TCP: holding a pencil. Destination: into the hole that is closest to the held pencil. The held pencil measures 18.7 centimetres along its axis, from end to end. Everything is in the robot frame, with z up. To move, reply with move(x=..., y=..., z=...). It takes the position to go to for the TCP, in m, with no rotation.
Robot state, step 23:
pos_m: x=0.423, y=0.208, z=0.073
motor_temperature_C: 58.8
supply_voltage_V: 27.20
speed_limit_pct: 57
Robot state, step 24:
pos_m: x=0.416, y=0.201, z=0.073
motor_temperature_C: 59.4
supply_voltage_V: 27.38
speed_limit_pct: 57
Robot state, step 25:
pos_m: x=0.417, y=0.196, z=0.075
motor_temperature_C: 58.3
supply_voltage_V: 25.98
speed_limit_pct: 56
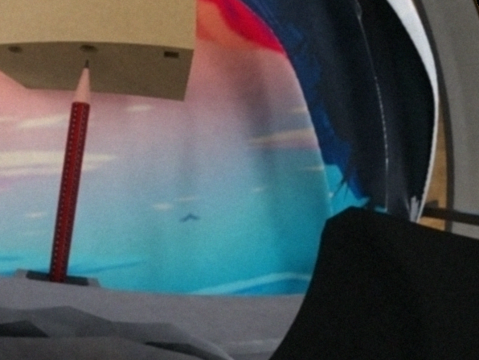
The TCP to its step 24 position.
move(x=0.416, y=0.201, z=0.073)
